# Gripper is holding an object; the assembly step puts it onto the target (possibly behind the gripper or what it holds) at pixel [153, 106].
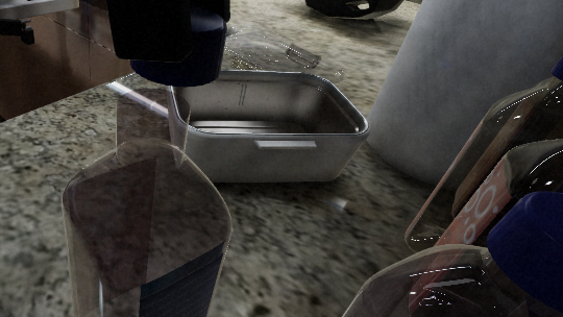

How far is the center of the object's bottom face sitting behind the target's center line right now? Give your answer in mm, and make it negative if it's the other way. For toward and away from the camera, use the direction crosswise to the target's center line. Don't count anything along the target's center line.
7.5
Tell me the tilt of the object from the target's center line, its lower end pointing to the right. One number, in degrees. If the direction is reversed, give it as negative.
-1
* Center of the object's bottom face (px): [175, 64]
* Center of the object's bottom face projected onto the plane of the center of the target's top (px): [171, 97]
